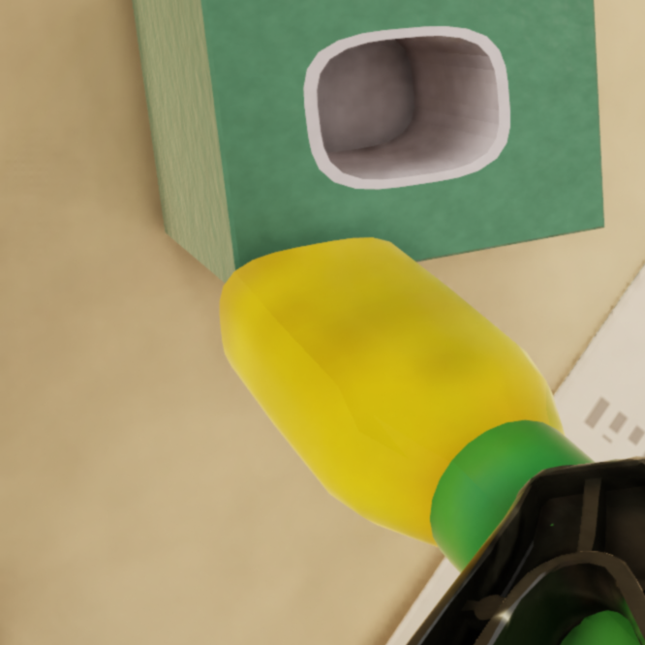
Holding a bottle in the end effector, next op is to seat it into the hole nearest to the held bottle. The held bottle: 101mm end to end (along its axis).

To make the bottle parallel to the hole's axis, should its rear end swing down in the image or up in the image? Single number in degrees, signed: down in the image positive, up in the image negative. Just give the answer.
-8

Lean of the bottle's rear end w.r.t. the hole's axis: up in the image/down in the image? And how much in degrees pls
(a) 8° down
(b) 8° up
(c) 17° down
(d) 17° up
a

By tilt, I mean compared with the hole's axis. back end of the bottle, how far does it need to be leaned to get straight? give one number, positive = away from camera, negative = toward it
-8°

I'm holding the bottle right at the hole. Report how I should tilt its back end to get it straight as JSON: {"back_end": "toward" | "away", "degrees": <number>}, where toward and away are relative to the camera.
{"back_end": "toward", "degrees": 8}

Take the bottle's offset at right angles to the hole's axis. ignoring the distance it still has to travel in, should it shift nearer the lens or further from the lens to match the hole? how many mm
further from the lens, 10.1 mm

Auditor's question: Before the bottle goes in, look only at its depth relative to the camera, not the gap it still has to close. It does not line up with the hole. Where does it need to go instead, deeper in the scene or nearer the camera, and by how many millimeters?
Deeper in the scene, 10.1 mm

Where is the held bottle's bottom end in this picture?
[312, 302]

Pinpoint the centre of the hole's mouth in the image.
[411, 107]

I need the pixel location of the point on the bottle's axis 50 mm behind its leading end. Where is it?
[478, 472]

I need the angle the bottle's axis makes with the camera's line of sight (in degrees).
32°

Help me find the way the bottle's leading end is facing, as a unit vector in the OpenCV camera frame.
[-0.50, -0.36, 0.79]

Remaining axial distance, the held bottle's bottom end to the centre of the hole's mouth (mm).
18.1 mm

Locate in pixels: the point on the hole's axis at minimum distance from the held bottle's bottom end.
[457, 116]

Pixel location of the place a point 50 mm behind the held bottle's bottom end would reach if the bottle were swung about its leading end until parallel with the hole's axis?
[453, 402]
